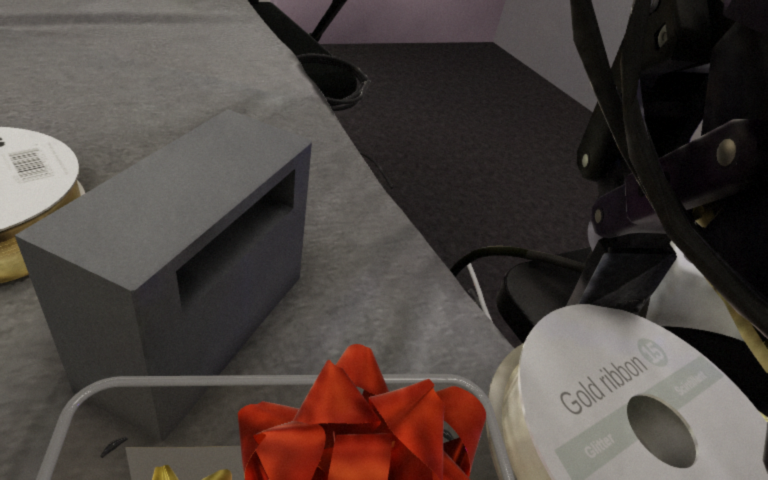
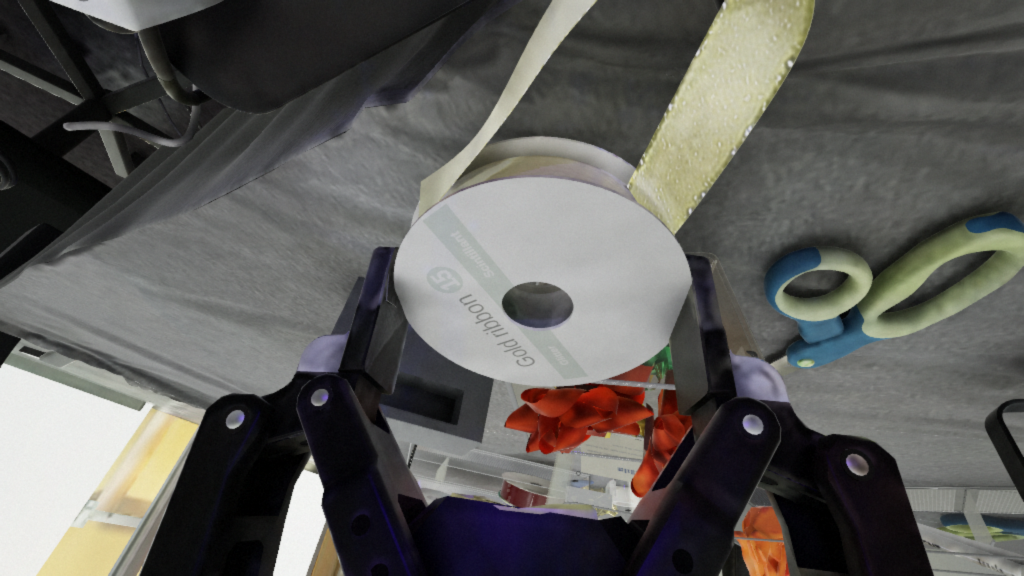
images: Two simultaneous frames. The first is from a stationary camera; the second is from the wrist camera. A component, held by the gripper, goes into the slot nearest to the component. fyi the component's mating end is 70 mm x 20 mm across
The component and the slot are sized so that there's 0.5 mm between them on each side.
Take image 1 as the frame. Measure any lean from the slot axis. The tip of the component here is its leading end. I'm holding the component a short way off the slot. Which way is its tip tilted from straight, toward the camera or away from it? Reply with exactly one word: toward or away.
toward

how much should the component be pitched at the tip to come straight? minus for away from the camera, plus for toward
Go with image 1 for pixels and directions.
-12°

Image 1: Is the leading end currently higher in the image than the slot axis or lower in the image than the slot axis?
lower

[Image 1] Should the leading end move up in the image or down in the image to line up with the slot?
up

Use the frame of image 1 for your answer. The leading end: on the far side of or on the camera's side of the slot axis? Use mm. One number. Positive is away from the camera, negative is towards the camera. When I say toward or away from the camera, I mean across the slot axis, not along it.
-25

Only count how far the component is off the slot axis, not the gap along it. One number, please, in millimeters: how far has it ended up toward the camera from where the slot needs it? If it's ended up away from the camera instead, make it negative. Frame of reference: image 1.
+25 mm

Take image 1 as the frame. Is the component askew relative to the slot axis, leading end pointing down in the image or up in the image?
up

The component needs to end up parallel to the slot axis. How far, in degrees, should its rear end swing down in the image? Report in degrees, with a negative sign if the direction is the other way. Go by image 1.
-2

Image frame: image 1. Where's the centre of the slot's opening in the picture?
(244, 234)

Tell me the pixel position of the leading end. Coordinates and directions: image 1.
(503, 380)

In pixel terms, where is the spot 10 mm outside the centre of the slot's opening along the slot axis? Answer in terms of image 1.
(268, 244)

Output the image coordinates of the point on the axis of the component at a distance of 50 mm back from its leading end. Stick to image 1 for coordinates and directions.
(666, 457)

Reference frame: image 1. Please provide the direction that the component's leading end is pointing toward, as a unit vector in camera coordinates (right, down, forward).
[-0.90, -0.43, 0.00]

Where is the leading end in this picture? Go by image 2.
(500, 357)

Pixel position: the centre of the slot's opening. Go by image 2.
(402, 390)

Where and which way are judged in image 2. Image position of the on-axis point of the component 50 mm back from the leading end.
(547, 262)

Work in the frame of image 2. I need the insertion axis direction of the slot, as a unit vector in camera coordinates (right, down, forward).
[-0.38, 0.50, 0.78]

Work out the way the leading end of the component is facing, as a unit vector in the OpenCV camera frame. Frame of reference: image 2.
[-0.29, 0.67, 0.69]

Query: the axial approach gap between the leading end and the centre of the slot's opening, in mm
100 mm

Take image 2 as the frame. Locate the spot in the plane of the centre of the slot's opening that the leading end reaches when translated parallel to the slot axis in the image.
(437, 422)

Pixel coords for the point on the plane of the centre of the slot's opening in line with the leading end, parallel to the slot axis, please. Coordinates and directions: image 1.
(200, 247)
